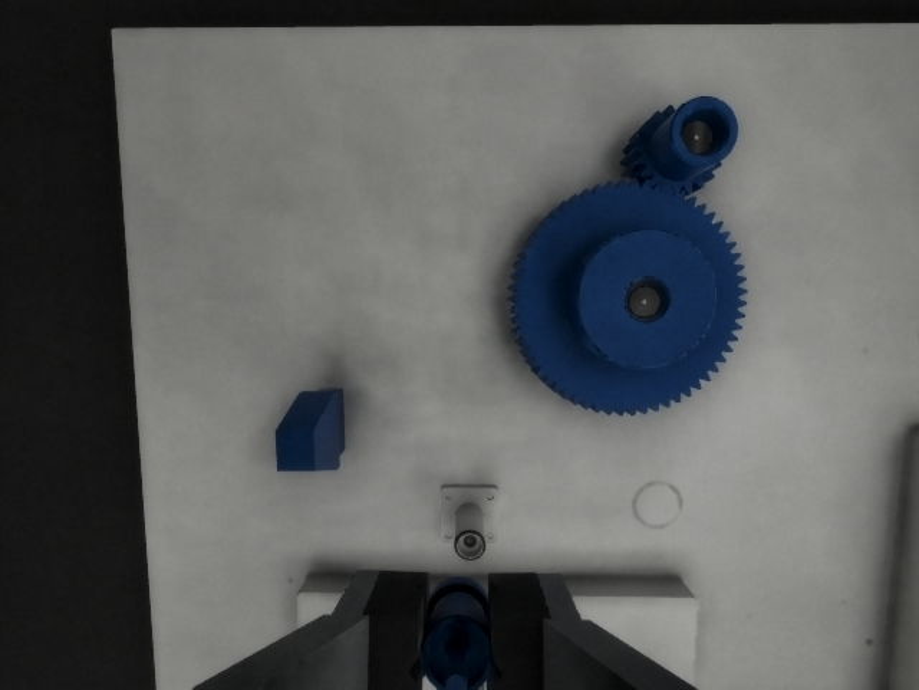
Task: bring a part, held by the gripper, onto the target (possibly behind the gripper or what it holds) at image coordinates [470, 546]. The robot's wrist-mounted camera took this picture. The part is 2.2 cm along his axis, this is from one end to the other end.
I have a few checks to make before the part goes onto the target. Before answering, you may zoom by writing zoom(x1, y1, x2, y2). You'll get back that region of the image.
zoom(310, 400, 600, 690)
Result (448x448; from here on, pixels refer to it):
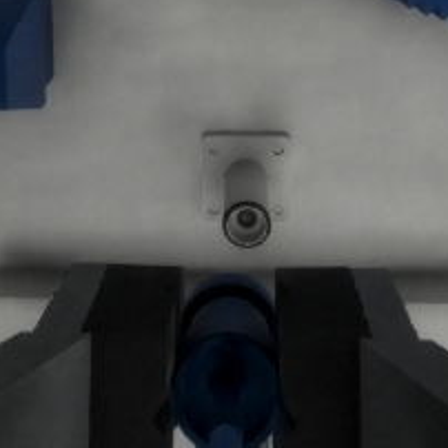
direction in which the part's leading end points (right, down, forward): [0.02, 0.13, 0.99]
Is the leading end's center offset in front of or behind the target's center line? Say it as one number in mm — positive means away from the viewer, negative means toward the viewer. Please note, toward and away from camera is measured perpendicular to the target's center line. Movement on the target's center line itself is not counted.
4.0
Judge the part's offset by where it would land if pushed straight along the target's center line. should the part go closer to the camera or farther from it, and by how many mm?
closer to the camera, 4.0 mm
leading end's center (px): (229, 325)
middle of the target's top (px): (247, 226)
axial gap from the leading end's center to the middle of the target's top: 17.3 mm
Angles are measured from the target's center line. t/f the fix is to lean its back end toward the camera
false
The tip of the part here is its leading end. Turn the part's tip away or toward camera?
toward
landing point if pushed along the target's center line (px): (231, 248)
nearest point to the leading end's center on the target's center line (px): (248, 299)
